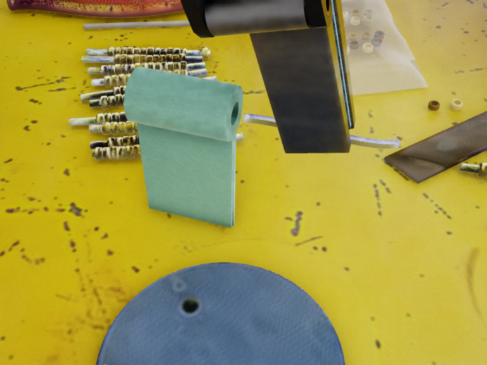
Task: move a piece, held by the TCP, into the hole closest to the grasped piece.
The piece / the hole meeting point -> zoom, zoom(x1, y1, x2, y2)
zoom(180, 60, 280, 160)
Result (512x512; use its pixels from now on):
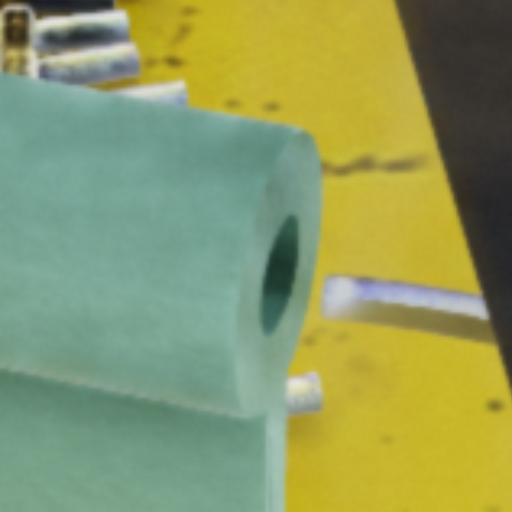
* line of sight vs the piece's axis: 83.7 deg
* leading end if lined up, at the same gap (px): (317, 282)

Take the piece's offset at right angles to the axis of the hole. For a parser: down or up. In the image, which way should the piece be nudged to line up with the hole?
up

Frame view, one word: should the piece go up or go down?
up
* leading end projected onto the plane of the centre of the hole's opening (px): (282, 286)
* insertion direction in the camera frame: [-0.96, -0.21, 0.21]
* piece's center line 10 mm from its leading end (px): (454, 320)
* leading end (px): (319, 294)
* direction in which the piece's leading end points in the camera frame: [-0.98, -0.20, 0.09]
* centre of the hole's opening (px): (280, 275)

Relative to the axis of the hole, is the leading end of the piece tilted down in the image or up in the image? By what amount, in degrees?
0.0 deg

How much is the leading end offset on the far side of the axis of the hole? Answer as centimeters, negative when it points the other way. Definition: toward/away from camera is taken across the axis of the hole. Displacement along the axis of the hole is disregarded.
0.13

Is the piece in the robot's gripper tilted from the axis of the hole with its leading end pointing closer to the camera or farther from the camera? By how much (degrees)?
closer, 7.1 deg
